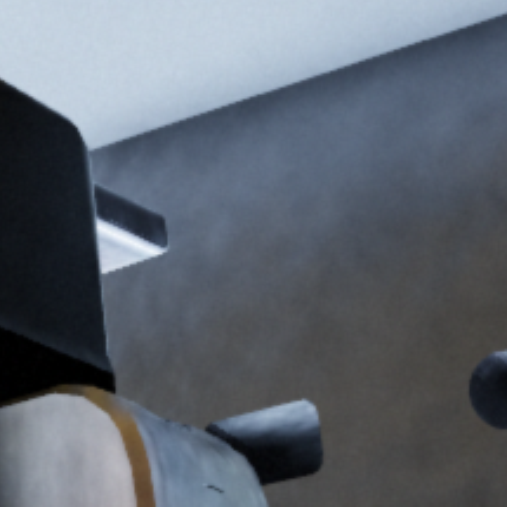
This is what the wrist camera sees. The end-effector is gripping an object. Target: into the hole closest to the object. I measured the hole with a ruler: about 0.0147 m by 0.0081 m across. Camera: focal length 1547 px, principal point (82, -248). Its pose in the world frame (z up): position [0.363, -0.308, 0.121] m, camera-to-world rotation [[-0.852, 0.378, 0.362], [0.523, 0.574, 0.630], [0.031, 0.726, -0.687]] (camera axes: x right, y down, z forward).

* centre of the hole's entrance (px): (261, 447)
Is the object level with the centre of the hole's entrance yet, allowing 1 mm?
no
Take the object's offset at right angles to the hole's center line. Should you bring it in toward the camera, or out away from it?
Out away from it
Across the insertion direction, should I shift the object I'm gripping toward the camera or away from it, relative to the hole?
I should shift it away from the camera.
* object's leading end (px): (123, 248)
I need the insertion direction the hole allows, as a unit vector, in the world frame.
[0.00, 1.00, 0.00]
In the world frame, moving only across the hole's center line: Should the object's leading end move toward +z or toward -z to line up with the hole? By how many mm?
+z, 3.5 mm
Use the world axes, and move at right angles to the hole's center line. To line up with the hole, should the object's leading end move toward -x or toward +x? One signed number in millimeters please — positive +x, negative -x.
8.7
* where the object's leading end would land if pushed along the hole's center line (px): (327, 398)
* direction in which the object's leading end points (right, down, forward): [0.54, 0.46, 0.70]
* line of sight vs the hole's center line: 30.6°
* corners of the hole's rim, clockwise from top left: (201, 425), (315, 396), (325, 471), (207, 498)
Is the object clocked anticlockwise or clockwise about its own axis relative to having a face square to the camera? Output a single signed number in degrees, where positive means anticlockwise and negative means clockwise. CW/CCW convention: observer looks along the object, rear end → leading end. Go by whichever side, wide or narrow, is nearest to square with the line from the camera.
35.8
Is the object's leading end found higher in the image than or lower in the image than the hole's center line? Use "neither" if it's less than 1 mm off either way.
higher
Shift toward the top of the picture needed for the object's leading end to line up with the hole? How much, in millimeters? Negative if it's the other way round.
-8.4
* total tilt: 8.0°
